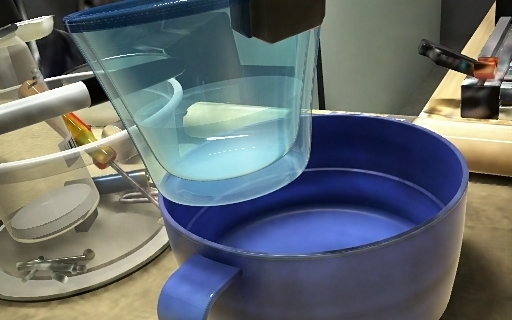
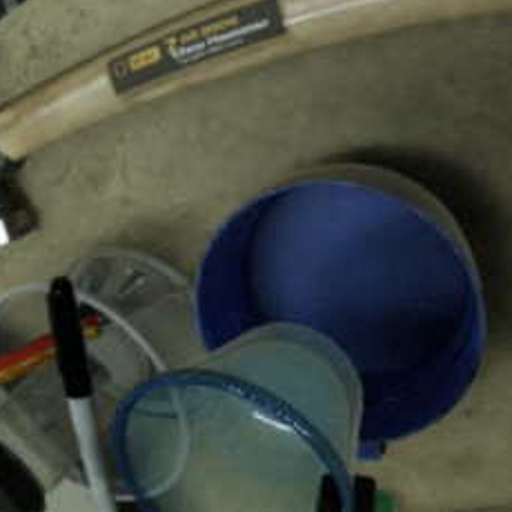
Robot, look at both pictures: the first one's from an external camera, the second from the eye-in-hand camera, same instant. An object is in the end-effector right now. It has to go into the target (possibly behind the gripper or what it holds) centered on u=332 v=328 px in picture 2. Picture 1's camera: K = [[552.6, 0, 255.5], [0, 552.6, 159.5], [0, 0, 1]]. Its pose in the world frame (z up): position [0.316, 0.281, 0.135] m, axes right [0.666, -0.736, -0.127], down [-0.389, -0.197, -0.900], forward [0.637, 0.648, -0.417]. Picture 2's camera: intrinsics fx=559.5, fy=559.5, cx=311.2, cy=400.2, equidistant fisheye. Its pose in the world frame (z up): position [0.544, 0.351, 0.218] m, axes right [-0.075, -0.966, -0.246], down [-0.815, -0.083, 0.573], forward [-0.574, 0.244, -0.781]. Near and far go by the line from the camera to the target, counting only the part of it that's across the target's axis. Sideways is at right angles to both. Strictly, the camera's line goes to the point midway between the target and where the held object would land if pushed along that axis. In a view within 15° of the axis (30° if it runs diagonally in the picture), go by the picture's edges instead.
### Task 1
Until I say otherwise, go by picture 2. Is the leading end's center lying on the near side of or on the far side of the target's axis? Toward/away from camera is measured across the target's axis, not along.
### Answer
far side

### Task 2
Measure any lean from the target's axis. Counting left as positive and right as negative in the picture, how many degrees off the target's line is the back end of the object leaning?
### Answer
5.3°

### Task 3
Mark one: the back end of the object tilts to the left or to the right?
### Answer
left

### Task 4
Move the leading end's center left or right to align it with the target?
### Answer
right

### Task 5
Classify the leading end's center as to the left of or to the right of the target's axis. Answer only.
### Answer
left
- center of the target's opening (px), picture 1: [307, 167]
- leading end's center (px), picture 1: [234, 174]
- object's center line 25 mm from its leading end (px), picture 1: [219, 105]
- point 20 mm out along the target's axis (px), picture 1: [302, 114]
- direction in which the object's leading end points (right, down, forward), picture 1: [0.18, 0.92, 0.34]
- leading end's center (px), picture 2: [296, 383]
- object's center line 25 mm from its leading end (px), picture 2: [270, 421]
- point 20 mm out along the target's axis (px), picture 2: [319, 357]
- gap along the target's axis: 3.8 mm
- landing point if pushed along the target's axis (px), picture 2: [299, 377]
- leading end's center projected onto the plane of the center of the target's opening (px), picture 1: [235, 184]
